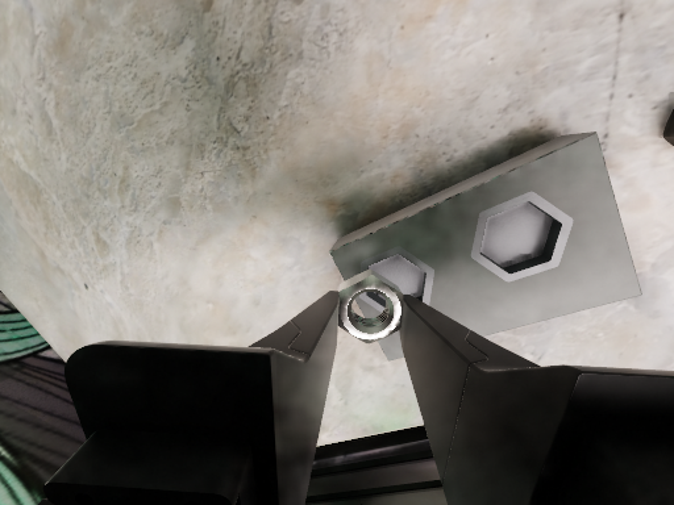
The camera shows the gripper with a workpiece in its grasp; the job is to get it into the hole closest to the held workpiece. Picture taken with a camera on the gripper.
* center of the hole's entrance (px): (395, 284)
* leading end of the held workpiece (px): (368, 300)
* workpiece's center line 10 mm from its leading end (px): (369, 309)
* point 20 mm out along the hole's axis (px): (394, 305)
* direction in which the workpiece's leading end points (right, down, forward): [0.04, -0.16, 0.99]
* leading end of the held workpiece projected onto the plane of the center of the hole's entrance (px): (373, 276)

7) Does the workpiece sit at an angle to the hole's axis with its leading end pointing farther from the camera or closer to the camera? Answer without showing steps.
farther

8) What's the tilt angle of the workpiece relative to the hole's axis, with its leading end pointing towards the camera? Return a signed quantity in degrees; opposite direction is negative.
-11.9

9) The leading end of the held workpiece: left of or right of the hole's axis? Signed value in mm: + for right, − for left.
-11

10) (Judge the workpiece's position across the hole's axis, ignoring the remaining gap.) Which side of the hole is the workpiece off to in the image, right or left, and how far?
Left, 11 mm

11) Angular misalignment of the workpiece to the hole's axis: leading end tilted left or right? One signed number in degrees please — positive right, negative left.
-9.4

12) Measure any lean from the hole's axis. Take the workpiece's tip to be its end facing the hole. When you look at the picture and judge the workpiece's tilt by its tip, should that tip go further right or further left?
The tip should go further right.

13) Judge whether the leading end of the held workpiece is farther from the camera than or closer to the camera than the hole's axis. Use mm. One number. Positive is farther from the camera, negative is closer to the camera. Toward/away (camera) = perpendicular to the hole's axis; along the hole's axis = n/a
-3

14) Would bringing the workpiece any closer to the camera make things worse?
Yes
